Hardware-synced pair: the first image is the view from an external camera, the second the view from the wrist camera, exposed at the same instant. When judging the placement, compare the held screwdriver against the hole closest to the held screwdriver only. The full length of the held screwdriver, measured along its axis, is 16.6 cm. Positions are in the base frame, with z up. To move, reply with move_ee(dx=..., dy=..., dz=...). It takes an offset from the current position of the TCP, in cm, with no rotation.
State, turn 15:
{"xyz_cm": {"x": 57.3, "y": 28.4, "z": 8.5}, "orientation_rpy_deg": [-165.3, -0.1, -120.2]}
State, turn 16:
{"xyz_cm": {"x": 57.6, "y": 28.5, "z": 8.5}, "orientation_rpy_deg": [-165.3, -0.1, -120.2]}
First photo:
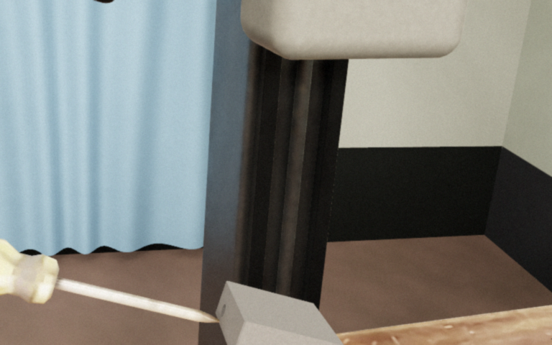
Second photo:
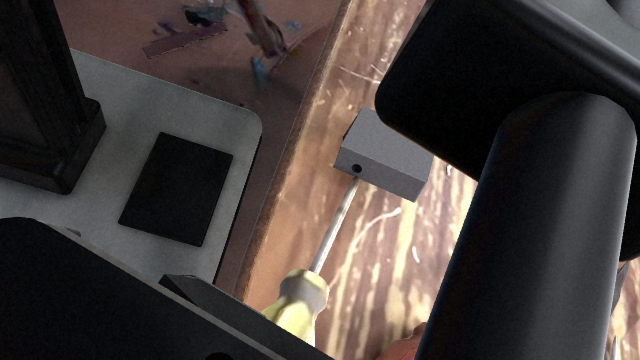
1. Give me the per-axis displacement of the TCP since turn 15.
{"x": 0.3, "y": 0.1, "z": 0.0}
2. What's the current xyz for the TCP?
{"x": 57.6, "y": 28.5, "z": 8.5}
